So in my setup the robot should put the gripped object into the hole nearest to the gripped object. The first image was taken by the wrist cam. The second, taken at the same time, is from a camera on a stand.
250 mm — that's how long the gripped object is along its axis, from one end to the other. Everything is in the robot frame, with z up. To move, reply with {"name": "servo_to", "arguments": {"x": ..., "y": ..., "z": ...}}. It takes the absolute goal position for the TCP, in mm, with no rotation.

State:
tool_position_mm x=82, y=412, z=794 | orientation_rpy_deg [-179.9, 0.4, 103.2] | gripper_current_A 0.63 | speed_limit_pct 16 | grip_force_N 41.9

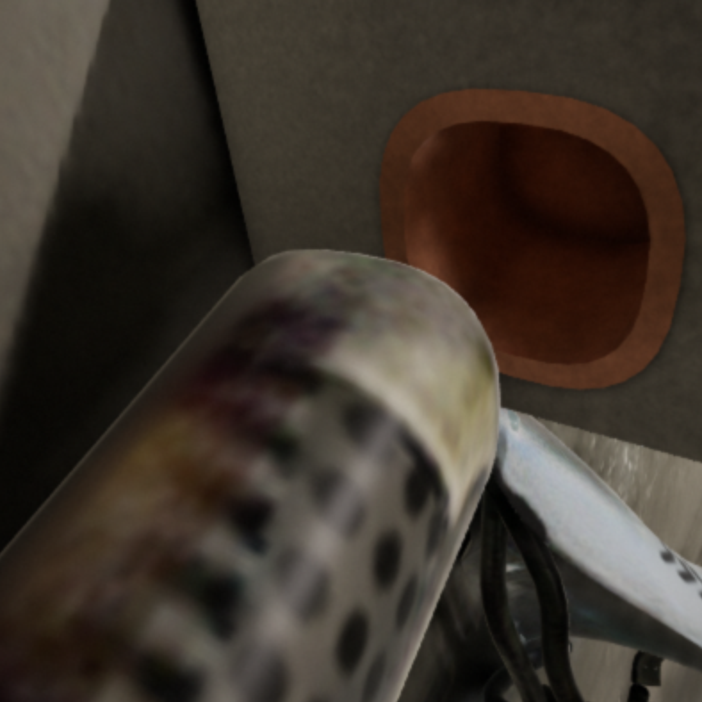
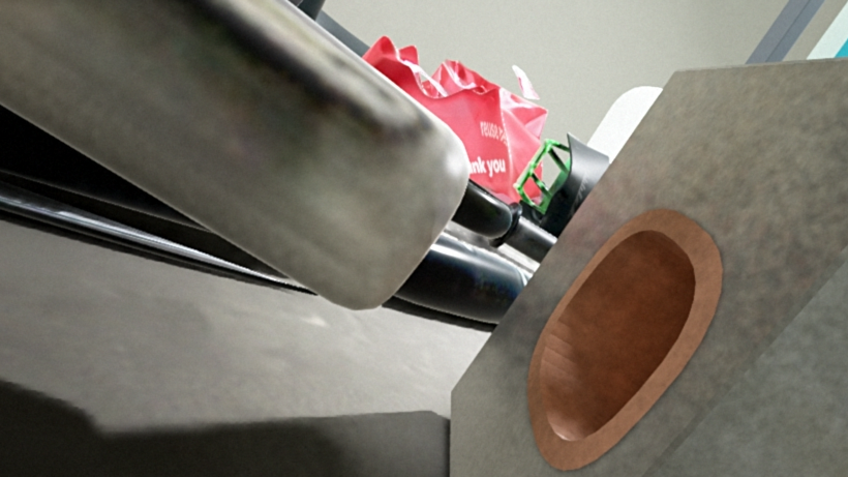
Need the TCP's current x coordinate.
82 mm
